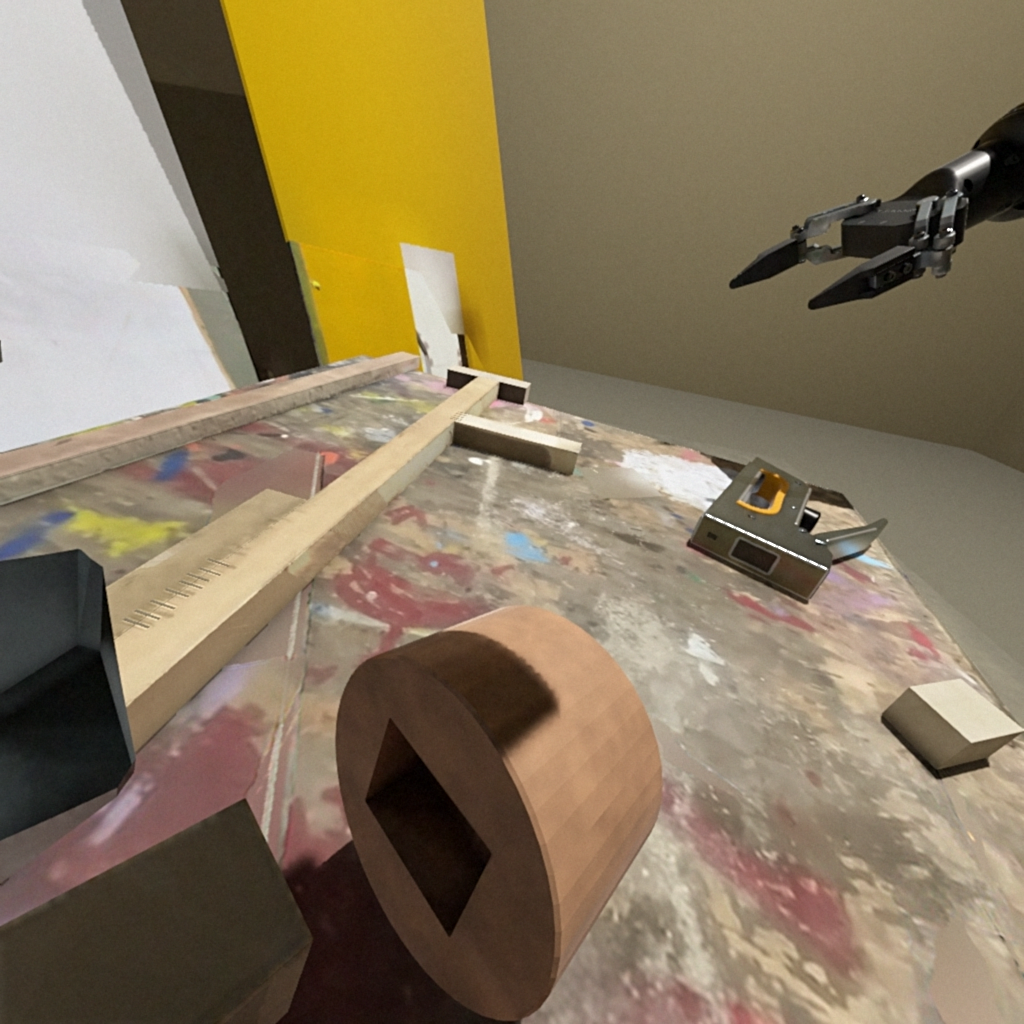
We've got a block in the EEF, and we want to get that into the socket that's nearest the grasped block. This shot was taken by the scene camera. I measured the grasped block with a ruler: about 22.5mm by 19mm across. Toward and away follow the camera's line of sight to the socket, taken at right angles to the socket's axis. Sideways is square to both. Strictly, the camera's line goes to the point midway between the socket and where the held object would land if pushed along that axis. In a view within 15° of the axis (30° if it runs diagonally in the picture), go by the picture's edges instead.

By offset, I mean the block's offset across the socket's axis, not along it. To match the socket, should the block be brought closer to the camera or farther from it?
Closer
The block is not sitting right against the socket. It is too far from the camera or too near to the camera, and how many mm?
Too far from the camera, by 9 mm.
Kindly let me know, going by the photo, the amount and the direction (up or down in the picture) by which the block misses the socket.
Up, 4 mm
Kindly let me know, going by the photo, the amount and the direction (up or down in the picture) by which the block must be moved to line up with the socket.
Down, 4 mm
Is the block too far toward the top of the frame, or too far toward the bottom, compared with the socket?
Too far toward the top
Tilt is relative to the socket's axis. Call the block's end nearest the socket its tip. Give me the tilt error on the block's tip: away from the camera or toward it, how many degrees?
Away from the camera, 3°
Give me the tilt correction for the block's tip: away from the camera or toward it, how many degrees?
Toward the camera, 3°
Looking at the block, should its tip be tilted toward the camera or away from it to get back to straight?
toward
